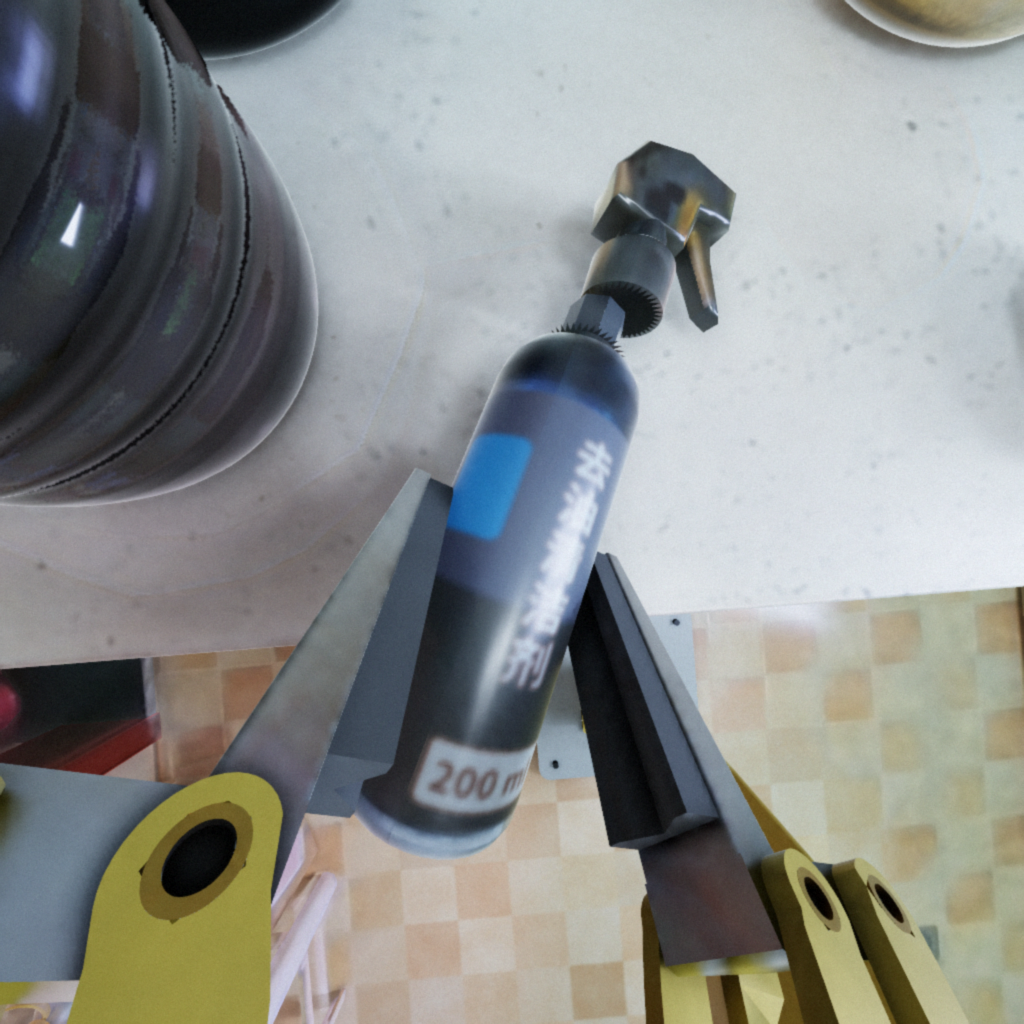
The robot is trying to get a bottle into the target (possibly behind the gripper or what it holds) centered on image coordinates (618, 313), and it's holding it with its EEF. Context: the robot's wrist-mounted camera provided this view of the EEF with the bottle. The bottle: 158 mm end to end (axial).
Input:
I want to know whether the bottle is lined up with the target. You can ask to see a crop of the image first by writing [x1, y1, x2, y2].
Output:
[430, 220, 740, 530]
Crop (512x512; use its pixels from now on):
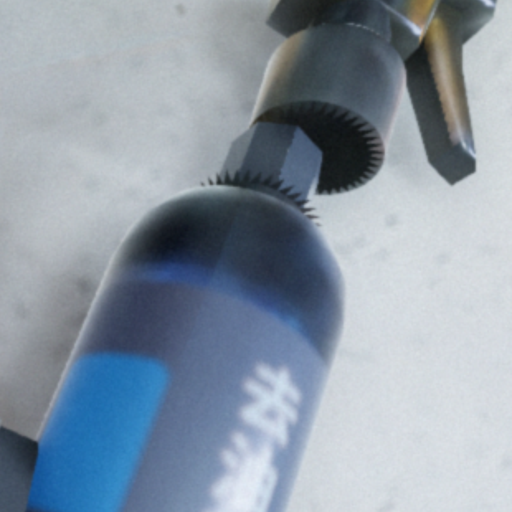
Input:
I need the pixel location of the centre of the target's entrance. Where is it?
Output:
[311, 154]
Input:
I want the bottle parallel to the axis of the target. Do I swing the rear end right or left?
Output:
Right
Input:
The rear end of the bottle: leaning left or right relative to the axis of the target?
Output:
Left
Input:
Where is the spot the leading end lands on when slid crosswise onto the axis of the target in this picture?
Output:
[307, 168]
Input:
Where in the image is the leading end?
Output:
[275, 162]
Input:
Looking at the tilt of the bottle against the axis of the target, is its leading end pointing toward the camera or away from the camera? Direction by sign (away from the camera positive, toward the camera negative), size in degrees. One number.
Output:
10
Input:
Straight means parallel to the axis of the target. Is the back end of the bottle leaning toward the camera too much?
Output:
Yes
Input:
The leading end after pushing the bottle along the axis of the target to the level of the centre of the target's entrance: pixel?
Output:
[279, 148]
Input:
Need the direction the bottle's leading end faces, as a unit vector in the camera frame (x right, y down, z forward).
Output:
[0.35, -0.92, 0.17]
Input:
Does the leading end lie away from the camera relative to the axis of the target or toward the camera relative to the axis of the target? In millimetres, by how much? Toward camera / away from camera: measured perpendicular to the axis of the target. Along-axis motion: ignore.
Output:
Away, 0.4 mm
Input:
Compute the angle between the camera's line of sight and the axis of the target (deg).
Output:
56 degrees
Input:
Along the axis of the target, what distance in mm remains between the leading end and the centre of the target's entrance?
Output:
3.2 mm
